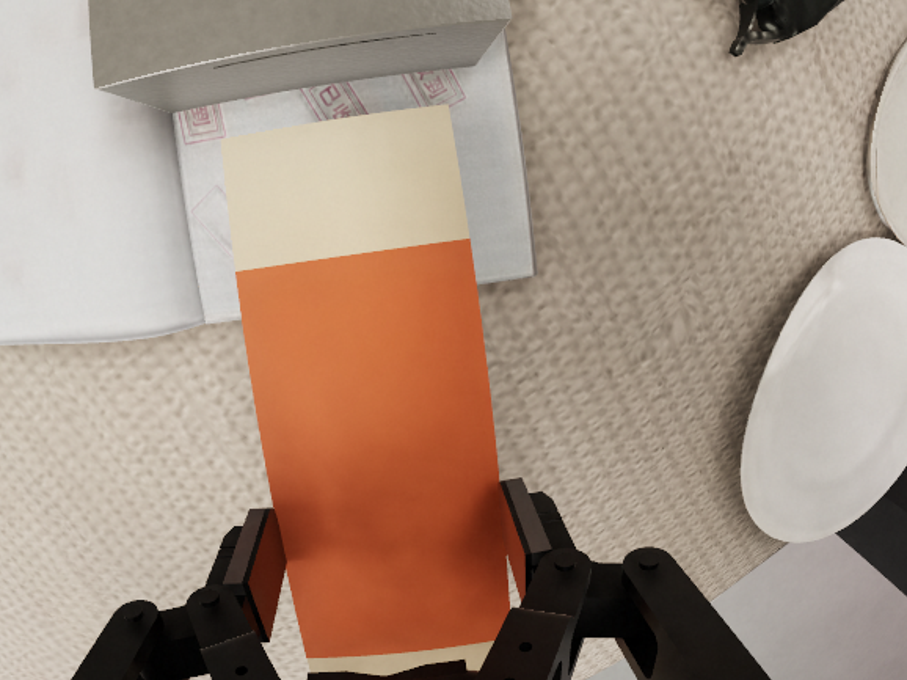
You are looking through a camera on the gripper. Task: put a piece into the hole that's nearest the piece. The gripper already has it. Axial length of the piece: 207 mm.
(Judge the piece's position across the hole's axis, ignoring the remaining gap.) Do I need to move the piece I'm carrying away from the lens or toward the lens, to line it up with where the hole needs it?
I need to move it away from the lens.

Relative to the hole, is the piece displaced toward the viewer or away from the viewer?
Toward the viewer

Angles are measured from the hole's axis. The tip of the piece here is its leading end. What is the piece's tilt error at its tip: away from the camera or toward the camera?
The tip is off by 10° away from the camera.

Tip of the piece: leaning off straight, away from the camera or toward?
Away

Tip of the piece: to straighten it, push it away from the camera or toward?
Toward
